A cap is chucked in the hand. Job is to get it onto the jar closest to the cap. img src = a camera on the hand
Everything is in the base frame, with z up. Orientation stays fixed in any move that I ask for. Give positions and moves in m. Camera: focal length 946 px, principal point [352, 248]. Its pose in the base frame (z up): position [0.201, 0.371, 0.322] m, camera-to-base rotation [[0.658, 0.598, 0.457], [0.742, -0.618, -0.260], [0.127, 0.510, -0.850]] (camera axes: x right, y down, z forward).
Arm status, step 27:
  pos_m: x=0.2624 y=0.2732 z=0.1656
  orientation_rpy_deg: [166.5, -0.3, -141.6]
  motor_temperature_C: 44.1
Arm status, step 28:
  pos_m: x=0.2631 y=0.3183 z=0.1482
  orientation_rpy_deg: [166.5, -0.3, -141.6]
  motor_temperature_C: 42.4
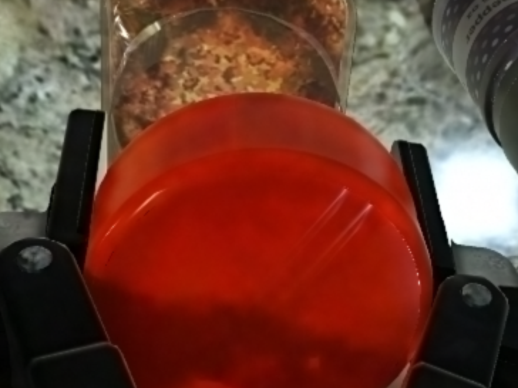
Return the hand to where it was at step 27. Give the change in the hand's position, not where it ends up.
x=-0.0007 y=-0.0451 z=0.0174
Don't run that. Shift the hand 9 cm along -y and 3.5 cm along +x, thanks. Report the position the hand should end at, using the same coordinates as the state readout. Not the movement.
x=0.2981 y=0.2283 z=0.1482
